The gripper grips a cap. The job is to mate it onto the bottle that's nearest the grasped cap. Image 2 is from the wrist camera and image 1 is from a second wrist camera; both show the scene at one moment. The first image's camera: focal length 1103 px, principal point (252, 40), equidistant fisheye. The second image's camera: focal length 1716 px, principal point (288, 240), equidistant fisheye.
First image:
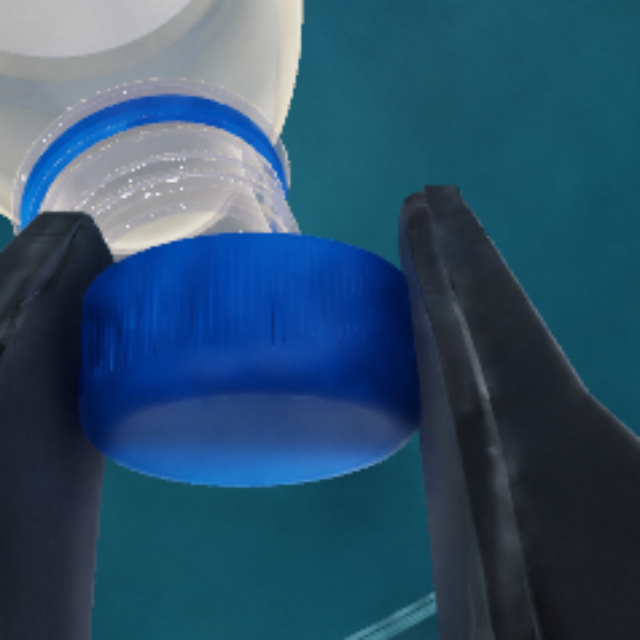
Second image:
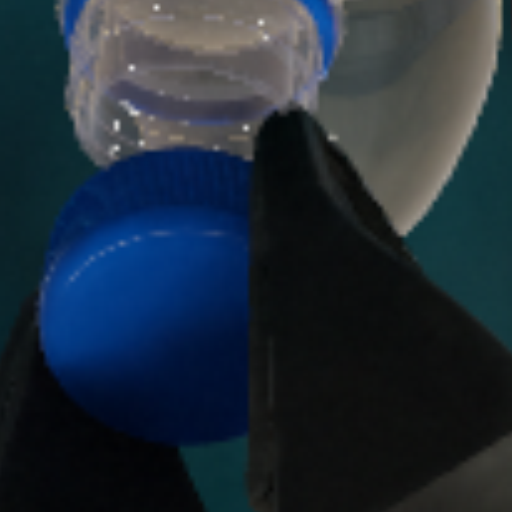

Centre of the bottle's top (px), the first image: (184, 294)
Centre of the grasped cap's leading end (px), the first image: (249, 312)
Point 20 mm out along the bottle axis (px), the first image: (234, 442)
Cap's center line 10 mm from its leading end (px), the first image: (251, 413)
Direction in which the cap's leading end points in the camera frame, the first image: [-0.02, -0.77, 0.64]
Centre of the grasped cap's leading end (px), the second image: (188, 268)
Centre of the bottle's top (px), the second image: (188, 134)
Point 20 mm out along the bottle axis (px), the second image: (172, 296)
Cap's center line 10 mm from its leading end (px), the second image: (184, 325)
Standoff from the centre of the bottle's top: 11.4 mm
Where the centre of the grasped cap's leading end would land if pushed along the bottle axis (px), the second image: (196, 180)
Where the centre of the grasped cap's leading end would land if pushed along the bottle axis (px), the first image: (218, 233)
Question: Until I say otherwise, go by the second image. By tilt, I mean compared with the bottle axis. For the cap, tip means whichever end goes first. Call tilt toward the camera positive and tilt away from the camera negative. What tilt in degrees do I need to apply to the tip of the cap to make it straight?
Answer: +23°
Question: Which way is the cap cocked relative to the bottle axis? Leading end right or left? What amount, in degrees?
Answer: Left, 1 degree
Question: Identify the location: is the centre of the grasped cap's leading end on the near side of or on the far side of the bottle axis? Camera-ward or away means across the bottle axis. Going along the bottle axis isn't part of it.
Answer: Far side
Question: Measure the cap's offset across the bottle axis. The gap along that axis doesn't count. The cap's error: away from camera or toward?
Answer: Away from the camera.
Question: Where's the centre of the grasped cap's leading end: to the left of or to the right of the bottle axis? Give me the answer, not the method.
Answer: Right
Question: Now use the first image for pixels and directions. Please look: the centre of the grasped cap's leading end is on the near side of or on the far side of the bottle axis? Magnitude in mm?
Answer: Near side, 6.7 mm
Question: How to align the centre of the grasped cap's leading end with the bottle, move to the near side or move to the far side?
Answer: Far side
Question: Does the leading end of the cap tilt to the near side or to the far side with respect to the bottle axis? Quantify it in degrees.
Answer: Near side, 15 degrees
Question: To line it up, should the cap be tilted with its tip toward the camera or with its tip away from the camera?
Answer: Tilt it 15° with its tip away from the camera.
